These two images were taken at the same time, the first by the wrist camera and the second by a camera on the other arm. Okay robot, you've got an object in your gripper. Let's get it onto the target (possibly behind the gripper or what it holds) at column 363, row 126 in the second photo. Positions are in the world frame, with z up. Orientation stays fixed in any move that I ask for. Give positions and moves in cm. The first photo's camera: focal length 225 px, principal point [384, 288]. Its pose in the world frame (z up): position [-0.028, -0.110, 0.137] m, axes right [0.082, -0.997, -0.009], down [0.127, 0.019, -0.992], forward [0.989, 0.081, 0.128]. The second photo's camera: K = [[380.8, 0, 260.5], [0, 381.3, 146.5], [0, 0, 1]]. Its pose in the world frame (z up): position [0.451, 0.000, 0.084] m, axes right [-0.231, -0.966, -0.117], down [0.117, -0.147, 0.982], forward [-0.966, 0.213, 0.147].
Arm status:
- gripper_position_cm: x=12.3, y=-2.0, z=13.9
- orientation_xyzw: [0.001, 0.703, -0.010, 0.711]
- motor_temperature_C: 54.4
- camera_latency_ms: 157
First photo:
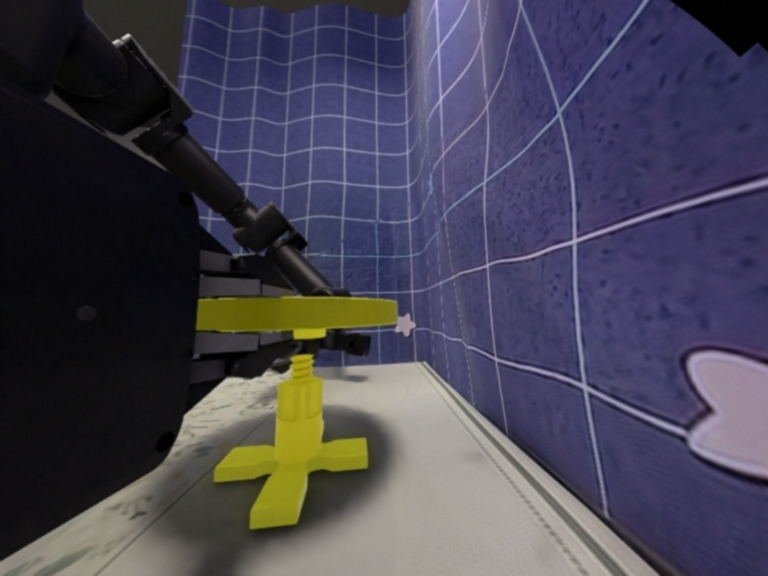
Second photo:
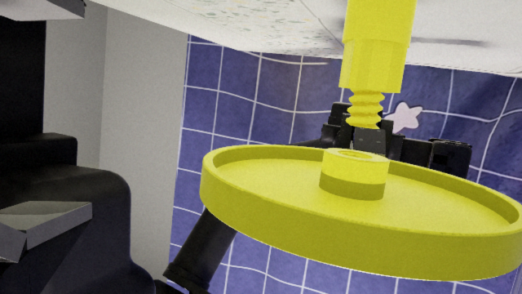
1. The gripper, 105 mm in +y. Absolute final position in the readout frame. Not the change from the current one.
x=12.3, y=8.5, z=13.9
